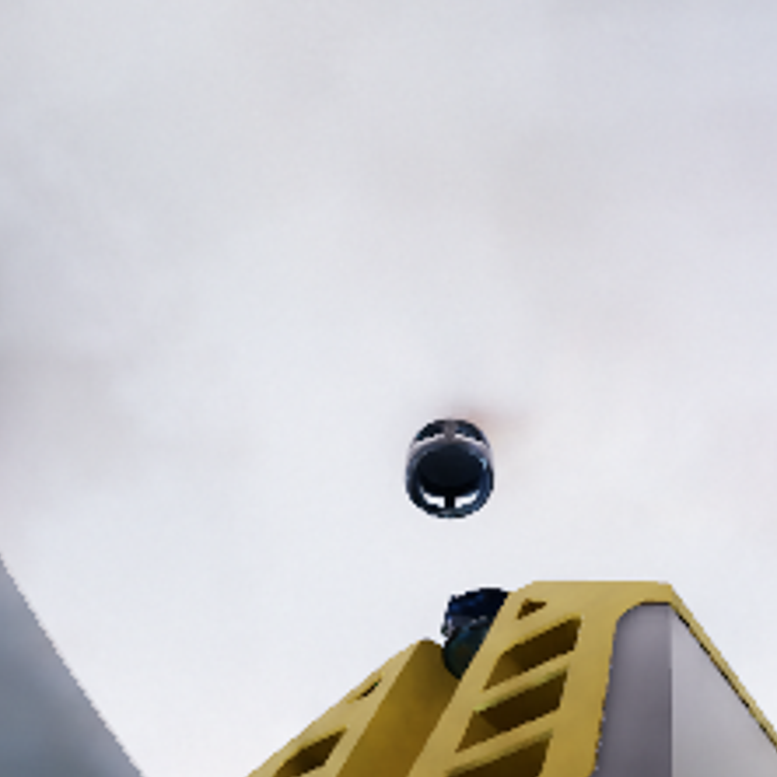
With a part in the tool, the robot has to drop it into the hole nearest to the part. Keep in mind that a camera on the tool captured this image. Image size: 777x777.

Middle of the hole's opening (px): [449, 482]
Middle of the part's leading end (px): [489, 620]
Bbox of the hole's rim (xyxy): [411, 449, 486, 514]
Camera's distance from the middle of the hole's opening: 14.0 cm
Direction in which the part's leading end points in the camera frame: [0.00, -0.63, 0.78]
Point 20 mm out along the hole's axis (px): [446, 545]
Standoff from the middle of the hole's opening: 34 mm
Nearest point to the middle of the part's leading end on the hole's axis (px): [444, 600]
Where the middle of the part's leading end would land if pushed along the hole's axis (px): [485, 499]
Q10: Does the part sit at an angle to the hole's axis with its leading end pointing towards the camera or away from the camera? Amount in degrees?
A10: Towards, 5°
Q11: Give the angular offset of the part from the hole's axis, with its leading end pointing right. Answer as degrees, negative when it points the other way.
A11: 1
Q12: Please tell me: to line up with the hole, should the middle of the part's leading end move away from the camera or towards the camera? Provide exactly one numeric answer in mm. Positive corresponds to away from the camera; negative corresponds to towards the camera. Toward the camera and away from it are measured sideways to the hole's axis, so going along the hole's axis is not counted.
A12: -3
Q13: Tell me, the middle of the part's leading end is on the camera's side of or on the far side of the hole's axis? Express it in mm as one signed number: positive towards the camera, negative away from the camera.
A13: -3
